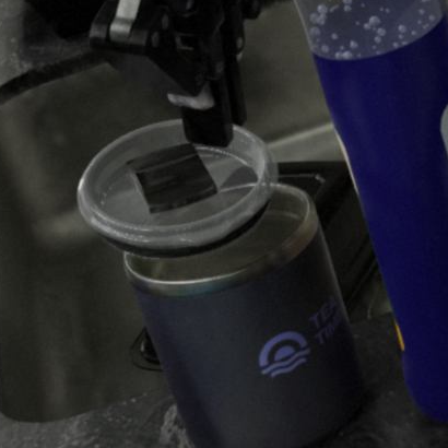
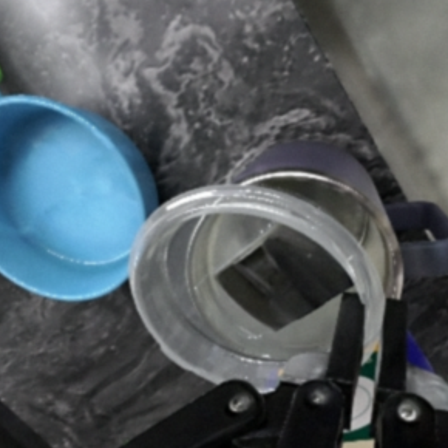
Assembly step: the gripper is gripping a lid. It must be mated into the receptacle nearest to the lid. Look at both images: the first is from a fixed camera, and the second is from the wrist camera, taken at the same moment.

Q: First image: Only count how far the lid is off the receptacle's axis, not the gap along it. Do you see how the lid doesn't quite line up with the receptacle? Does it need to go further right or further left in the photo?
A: It needs to go further right.
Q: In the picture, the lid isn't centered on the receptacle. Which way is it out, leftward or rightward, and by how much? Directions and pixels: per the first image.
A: Leftward, 11.3 mm
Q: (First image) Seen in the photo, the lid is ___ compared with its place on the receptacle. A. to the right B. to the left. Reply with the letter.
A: B
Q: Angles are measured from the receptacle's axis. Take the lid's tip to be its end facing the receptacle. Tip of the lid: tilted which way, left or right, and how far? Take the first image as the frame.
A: 7° to the left
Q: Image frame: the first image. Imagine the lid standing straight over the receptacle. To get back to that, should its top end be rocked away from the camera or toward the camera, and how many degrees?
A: Away from the camera, 12 degrees.
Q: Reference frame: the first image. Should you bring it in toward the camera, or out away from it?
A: Out away from it
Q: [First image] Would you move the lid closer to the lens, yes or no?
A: No
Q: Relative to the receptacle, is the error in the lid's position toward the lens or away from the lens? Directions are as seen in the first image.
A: Toward the lens
